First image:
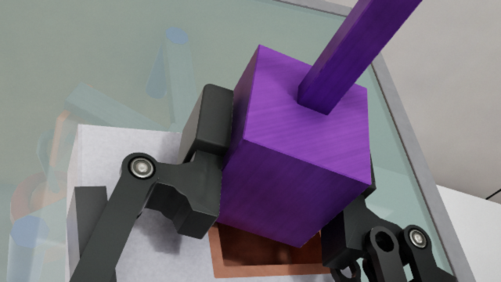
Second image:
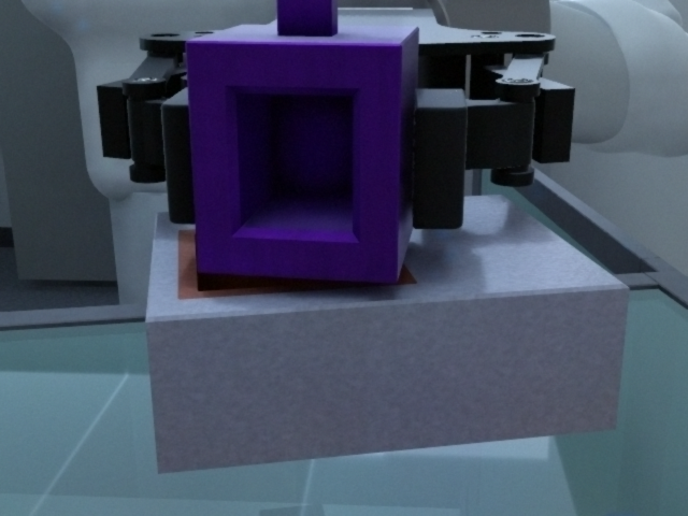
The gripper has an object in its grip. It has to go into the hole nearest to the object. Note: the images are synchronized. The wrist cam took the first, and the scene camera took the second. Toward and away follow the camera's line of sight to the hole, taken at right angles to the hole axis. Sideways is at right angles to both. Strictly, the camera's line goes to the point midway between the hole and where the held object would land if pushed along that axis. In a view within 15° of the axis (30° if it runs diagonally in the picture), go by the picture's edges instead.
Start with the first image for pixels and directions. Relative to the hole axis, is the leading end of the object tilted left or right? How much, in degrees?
1° right
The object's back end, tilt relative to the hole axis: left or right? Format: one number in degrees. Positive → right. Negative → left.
-1
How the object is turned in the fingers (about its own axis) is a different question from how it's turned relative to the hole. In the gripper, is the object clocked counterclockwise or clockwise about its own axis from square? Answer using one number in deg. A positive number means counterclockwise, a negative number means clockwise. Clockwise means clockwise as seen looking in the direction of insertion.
-5
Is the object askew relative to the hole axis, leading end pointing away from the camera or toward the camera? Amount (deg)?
0°
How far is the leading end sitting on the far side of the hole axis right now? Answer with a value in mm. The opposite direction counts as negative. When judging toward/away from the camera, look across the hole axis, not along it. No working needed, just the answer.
1.9
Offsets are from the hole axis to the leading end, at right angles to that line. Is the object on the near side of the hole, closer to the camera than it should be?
No
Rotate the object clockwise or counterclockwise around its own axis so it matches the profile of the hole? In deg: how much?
19° counterclockwise
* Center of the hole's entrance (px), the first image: [267, 211]
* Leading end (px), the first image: [254, 184]
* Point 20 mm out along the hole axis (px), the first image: [300, 175]
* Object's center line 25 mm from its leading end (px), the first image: [294, 132]
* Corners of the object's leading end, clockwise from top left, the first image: [213, 126], [305, 160], [300, 248], [192, 214]
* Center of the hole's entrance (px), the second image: [287, 254]
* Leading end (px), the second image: [314, 247]
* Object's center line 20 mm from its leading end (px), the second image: [313, 125]
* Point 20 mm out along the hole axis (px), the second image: [283, 137]
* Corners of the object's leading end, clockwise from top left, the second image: [248, 218], [414, 225], [397, 284], [197, 273]
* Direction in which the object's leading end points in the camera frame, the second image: [0.00, 0.95, 0.32]
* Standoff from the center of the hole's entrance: 3.1 mm
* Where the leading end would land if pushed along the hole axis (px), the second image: [314, 265]
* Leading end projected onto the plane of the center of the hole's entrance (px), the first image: [250, 190]
